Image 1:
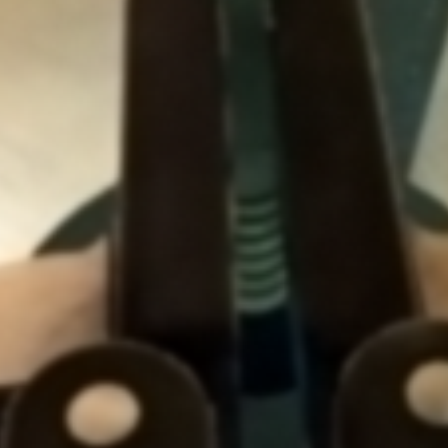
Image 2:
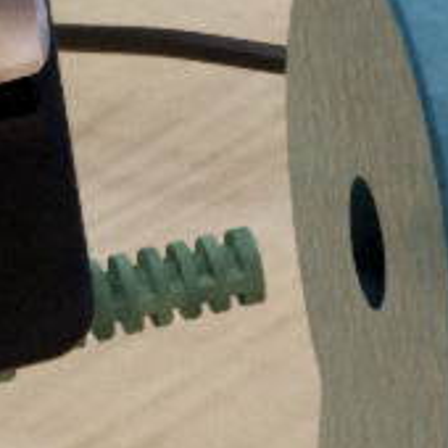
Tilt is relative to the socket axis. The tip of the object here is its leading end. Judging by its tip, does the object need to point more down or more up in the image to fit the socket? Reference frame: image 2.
down

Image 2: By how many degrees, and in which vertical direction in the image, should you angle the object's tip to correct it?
5° down

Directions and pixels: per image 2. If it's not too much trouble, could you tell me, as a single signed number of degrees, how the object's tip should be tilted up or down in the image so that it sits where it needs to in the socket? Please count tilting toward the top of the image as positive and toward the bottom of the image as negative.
-5°
